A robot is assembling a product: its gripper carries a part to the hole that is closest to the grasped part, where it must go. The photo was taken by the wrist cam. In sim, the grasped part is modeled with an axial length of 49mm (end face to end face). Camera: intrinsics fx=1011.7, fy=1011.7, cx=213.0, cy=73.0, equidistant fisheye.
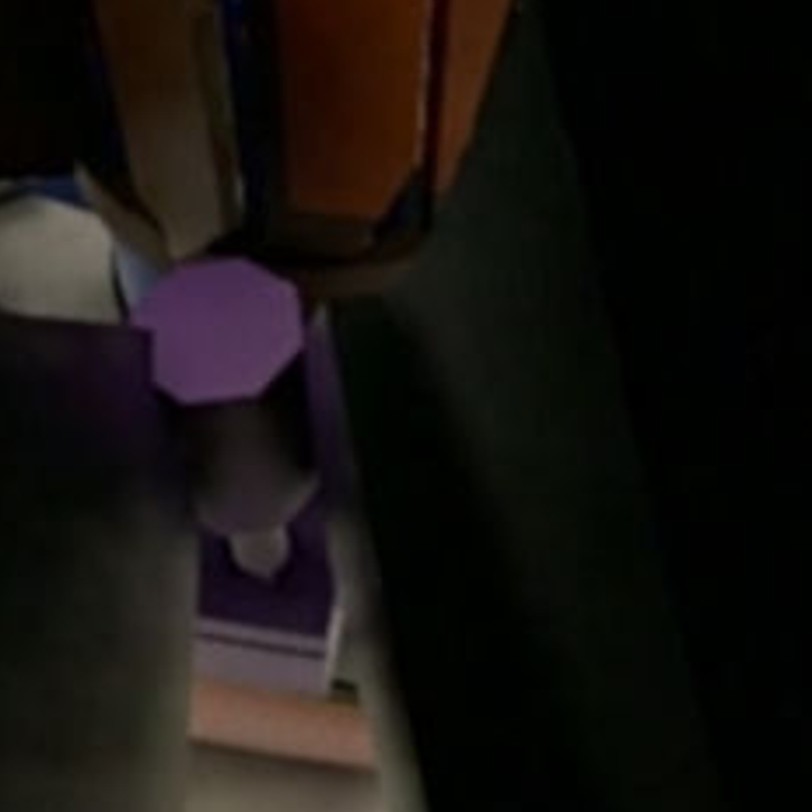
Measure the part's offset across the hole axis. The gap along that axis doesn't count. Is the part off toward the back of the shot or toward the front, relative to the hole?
Toward the front

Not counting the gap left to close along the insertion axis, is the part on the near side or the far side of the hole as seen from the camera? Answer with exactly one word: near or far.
near

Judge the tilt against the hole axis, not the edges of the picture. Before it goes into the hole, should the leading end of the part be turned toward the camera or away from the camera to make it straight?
away
